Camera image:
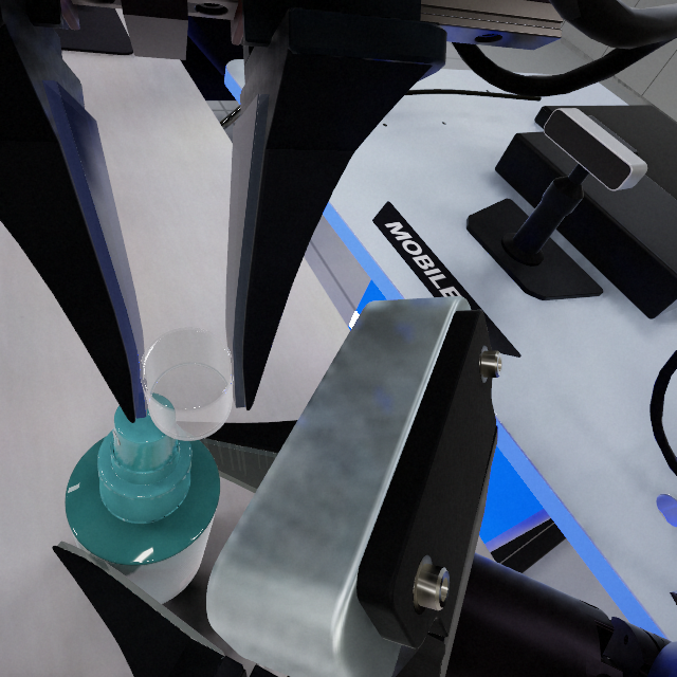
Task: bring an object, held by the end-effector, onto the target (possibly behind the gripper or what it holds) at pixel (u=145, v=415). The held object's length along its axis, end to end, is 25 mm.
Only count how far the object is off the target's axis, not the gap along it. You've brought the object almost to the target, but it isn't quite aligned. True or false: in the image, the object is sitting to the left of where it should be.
False
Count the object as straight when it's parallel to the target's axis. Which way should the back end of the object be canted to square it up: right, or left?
It should be canted right.
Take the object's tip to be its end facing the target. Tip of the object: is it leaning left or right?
Right.
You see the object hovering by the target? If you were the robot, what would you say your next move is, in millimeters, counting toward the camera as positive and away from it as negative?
+2.9 mm
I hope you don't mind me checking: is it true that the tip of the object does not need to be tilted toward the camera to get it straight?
No
